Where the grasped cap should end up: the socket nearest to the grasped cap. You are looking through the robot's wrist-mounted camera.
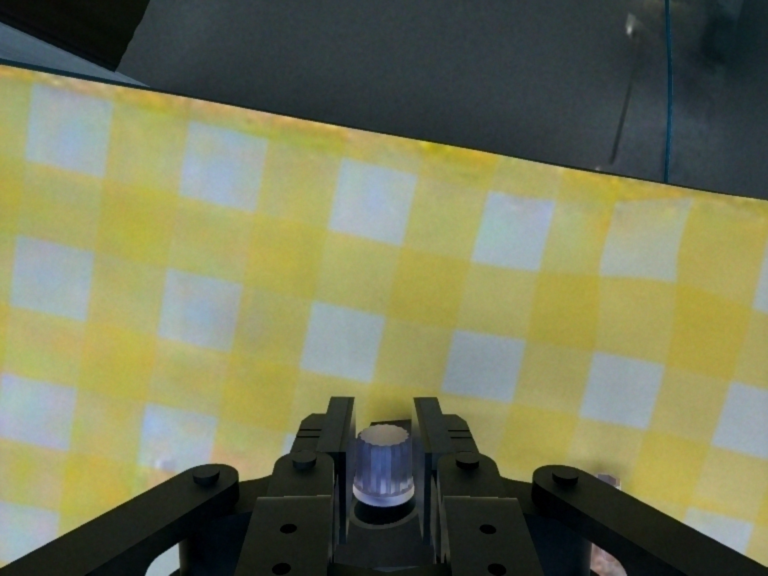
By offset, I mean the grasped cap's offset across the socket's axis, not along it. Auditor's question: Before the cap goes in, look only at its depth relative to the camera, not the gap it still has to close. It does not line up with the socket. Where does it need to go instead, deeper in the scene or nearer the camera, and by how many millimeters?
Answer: Deeper in the scene, 3 mm
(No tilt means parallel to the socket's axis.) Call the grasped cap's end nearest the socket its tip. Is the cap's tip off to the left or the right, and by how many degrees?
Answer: The left, 9°
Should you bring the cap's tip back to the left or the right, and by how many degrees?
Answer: The right, 9°
